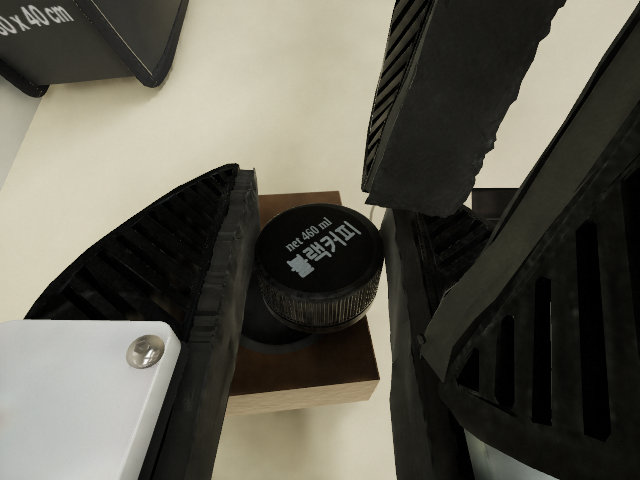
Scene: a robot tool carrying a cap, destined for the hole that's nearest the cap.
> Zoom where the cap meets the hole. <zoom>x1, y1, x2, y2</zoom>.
<zoom>170, 150, 470, 450</zoom>
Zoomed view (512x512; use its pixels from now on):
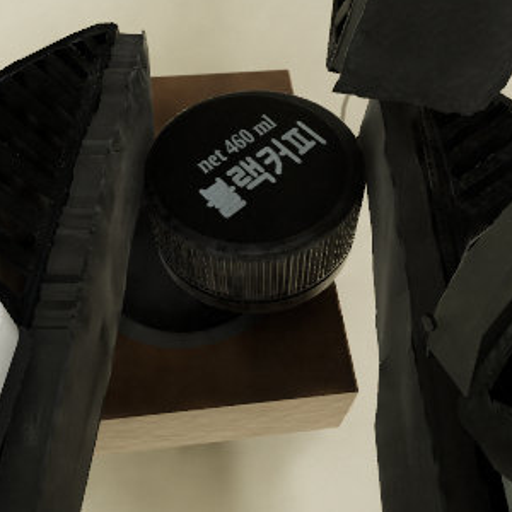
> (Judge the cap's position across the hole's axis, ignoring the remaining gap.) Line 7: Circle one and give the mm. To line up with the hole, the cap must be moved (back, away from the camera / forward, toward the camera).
Back, away from the camera, 1.3 mm
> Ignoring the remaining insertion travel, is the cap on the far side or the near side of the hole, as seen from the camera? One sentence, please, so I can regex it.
It is on the near side.
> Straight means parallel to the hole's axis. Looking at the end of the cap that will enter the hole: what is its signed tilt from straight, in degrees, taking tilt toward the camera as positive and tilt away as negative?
4°
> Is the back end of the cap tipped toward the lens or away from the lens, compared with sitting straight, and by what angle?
Away from the lens, 4°
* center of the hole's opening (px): (190, 239)
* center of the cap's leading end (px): (255, 224)
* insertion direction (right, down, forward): [-0.03, 0.62, 0.78]
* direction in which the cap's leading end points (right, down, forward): [-0.01, 0.68, 0.73]
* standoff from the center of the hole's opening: 7.2 mm
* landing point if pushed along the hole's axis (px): (254, 242)
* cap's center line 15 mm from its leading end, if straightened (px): (258, 180)
